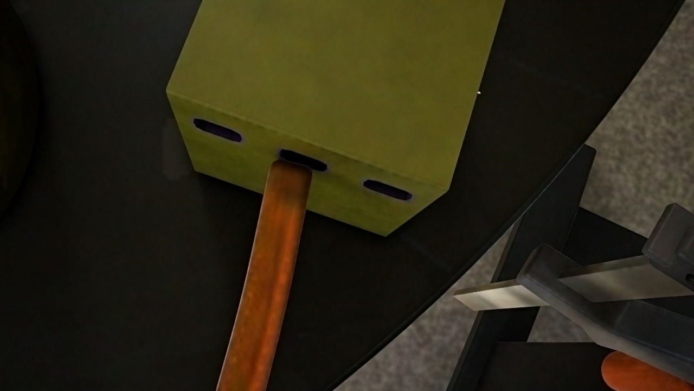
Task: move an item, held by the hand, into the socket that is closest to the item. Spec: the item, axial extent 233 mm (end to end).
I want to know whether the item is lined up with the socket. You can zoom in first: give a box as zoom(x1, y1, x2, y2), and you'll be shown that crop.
zoom(160, 110, 370, 320)
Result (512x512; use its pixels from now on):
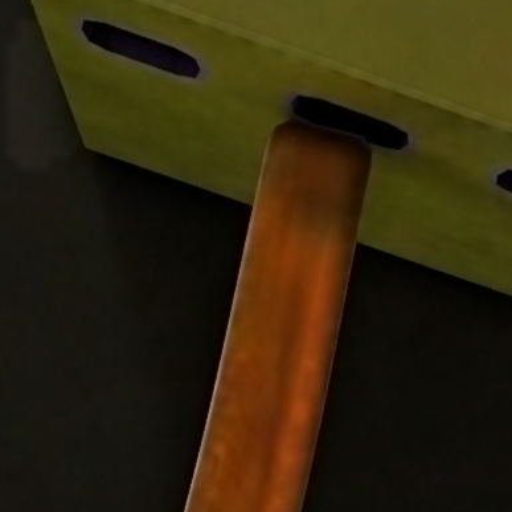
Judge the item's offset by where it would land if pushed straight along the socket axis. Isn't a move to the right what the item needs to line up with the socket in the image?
Yes
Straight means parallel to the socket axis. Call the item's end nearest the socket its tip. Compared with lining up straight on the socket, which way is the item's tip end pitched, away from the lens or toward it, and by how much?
Away from the lens, 3°
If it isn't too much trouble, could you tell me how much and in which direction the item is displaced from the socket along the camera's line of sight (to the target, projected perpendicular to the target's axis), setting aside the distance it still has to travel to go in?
2.5 mm away from the camera
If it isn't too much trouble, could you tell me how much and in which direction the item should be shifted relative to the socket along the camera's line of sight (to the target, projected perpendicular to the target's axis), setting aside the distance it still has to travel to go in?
2.5 mm toward the camera
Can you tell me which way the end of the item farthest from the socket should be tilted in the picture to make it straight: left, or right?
Left
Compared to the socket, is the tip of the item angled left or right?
Left.
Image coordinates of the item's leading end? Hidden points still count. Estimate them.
(324, 131)
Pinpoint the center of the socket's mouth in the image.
(349, 123)
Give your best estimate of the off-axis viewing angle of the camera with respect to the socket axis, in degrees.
75
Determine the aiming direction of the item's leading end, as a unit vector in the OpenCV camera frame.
[0.19, -0.95, 0.26]
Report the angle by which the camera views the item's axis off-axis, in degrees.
73
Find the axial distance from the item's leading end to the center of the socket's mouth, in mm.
0.9
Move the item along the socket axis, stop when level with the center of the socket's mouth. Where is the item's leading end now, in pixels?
(327, 122)
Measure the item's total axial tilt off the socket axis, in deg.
7
